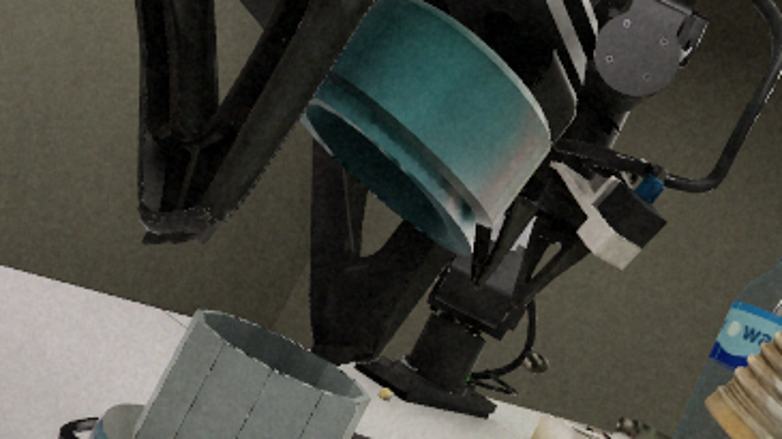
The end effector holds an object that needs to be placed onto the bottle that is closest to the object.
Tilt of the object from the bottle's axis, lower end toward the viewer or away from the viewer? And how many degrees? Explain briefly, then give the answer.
If it were straight, the object would be seen about 95° from end-on
It's seen about 101° from end-on
Its top leans 101 - 95 = 6° away from the viewer, so its lower end points toward the viewer
Answer: toward, 6 deg
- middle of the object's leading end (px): (374, 172)
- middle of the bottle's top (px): (284, 354)
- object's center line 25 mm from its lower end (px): (468, 72)
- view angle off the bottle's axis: 80 deg
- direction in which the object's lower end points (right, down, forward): [-0.66, 0.72, -0.20]
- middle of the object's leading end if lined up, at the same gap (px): (379, 171)
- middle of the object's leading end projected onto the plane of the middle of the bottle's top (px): (284, 347)
